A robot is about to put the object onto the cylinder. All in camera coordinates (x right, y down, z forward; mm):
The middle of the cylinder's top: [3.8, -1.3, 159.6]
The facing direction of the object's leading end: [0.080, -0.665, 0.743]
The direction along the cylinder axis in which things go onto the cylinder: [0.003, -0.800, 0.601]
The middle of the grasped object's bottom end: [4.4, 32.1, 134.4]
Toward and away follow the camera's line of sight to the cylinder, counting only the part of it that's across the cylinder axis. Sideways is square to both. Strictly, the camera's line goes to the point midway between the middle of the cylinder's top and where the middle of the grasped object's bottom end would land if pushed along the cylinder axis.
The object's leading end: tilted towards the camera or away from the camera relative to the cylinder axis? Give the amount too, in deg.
11 degrees away

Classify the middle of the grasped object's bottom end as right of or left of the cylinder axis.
right

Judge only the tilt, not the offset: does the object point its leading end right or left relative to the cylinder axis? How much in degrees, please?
4 degrees right
